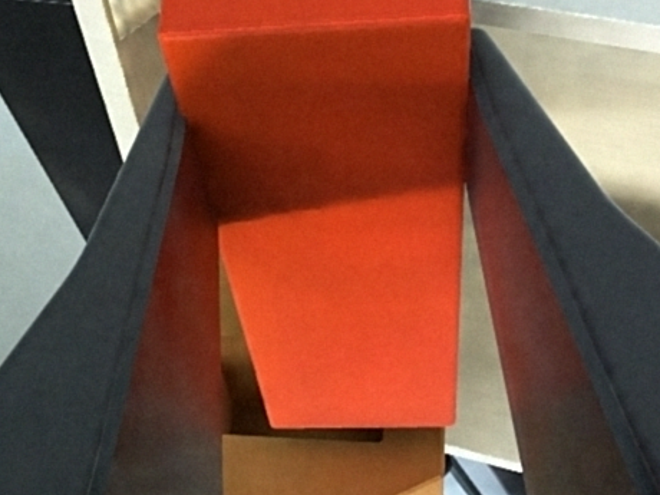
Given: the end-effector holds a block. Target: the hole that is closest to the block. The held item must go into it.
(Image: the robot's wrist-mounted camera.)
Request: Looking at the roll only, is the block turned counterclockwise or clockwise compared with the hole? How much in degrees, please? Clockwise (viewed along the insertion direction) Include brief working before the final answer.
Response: Across its leading end, its midline runs from (272, 382) to (453, 379)
Matched to the hole, that would run from (272, 376) to (453, 384)
So it's rolled about 4° counterclockwise
=> counterclockwise, 4 degrees
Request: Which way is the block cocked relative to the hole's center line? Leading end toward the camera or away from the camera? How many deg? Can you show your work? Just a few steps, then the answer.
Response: If it were straight, the block would be seen about 26° from end-on
It's seen about 25° from end-on
Its rear end leans 26 - 25 = 1° toward the camera, so its leading end points away from the camera
=> away, 1 degree
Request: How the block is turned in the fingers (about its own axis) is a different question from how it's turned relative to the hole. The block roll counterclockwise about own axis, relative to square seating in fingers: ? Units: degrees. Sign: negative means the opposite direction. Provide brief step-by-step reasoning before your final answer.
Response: Across its leading end, its midline runs from (272, 382) to (453, 379)
Square in the fingers, that would run from (272, 389) to (452, 371)
So it's rolled about 5° clockwise
=> -5
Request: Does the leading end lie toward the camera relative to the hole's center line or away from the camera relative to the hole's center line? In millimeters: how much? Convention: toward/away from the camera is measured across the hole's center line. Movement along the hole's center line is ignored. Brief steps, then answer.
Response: Leading end at (361, 380), hole at (293, 387)
Gap along the axis ≈ 6.0 mm
Pushed straight in, it lands at (363, 397)
Its miss has a component of 21.4 px toward the camera
Scale that way ≈ 5.74 px/mm
Offset = 21.4 / 5.74 = 3.7 mm
=> toward, 3.7 mm
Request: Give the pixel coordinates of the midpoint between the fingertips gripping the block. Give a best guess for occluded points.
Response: (317, 69)
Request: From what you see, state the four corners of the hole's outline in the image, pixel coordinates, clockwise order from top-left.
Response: (209, 335), (388, 341), (382, 443), (196, 433)
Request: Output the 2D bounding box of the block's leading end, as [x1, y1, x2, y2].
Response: [270, 332, 455, 429]
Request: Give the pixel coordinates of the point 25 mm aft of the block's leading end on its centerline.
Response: (352, 303)
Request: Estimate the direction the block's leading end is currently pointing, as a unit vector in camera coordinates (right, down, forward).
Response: [0.15, 0.48, 0.86]
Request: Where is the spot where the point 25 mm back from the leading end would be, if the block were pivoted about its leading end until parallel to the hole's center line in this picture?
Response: (352, 300)
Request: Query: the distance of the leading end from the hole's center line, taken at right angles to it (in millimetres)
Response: 11.3 mm
